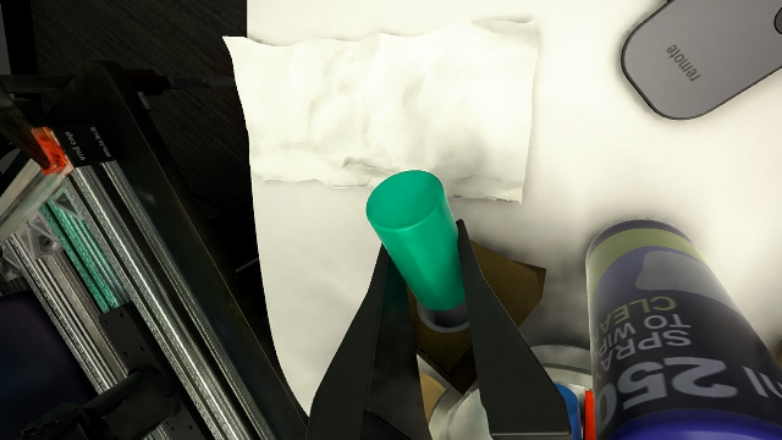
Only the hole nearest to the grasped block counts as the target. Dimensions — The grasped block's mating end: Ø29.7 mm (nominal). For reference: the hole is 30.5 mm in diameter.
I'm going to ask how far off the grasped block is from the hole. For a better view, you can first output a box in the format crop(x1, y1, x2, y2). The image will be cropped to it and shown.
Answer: crop(330, 120, 590, 380)
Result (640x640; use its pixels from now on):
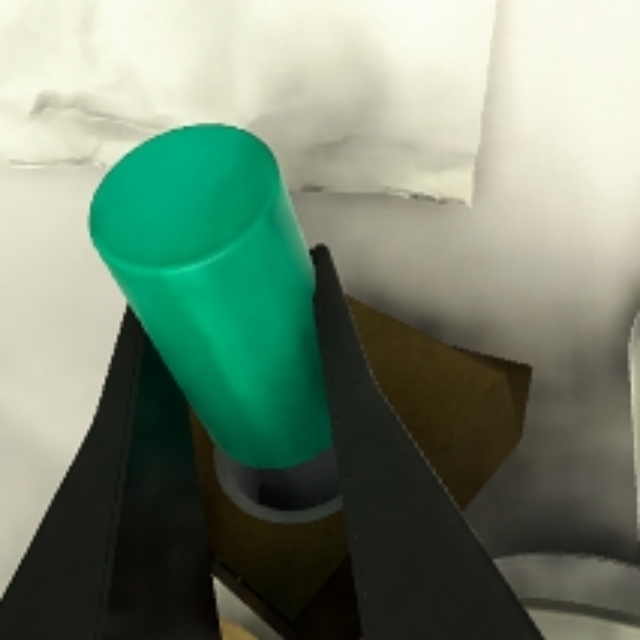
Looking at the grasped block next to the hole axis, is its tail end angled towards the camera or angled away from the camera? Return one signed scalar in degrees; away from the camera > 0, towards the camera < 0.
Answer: -4.7
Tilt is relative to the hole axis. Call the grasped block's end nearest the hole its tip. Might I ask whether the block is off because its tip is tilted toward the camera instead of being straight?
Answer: No
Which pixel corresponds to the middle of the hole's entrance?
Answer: (297, 442)
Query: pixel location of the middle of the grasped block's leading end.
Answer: (278, 399)
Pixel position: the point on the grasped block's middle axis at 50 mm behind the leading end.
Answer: (198, 234)
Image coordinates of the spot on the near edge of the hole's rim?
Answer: (328, 502)
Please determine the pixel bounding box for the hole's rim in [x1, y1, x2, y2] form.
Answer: [225, 379, 372, 511]
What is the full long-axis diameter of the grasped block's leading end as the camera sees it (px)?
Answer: 154 px
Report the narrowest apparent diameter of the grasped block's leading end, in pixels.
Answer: 131 px
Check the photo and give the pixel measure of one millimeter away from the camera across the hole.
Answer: 4.2
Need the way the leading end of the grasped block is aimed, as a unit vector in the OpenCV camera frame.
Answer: [0.34, 0.62, 0.70]
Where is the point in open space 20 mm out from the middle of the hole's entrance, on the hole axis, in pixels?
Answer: (267, 385)
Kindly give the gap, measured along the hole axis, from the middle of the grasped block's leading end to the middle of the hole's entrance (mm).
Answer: 14.6 mm
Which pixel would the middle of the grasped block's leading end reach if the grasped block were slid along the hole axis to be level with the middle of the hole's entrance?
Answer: (299, 440)
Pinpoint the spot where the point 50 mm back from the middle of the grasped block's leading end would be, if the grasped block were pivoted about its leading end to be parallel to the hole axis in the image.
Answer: (185, 221)
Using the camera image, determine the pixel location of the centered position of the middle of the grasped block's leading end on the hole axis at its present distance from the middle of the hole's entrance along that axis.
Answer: (276, 401)
